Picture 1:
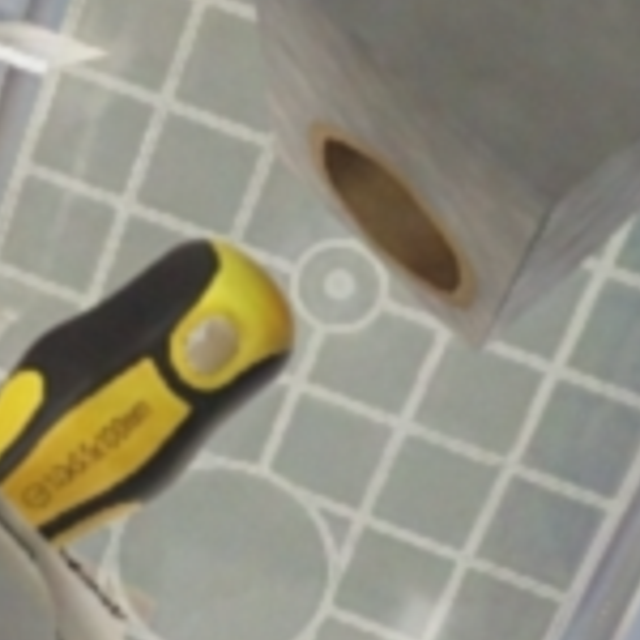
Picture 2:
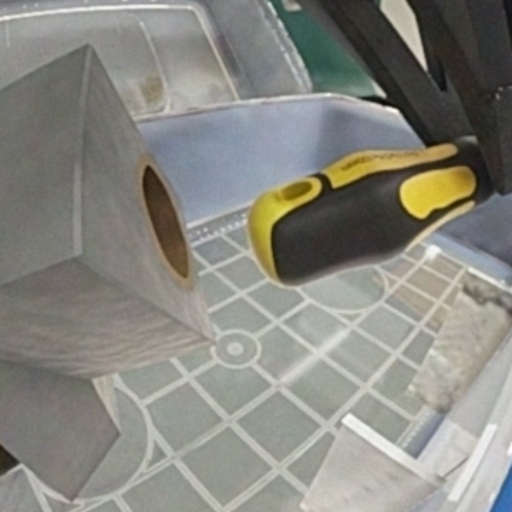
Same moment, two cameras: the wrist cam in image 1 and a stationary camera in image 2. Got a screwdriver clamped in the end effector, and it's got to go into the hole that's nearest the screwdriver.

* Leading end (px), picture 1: (268, 276)
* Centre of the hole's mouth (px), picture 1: (388, 216)
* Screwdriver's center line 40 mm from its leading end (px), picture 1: (54, 453)
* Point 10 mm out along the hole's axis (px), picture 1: (333, 262)
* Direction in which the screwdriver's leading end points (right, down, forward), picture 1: [0.77, -0.62, 0.13]
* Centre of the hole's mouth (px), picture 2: (167, 221)
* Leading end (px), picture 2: (251, 250)
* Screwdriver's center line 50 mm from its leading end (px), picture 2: (432, 186)
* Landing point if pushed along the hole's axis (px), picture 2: (190, 271)
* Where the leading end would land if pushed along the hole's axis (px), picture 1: (347, 209)
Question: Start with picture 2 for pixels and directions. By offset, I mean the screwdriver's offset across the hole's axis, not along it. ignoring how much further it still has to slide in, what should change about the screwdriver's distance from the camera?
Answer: make it closer
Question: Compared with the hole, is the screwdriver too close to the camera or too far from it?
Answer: Too far
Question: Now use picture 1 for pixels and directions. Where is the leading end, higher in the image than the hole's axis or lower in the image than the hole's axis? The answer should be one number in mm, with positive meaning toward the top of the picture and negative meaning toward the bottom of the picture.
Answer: 4
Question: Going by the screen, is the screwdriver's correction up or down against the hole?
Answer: The correction is down on the screen.
